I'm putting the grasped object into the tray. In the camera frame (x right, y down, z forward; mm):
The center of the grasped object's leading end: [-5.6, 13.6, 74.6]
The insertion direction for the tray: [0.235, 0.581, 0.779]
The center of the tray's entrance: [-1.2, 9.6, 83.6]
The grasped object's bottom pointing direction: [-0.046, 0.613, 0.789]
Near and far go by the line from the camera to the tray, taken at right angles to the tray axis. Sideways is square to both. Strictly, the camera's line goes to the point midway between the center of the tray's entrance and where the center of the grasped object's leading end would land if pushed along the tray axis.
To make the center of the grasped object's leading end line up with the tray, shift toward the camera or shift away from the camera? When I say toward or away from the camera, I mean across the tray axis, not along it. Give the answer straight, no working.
Away

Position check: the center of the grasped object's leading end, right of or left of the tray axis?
Left

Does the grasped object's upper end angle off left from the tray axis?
No
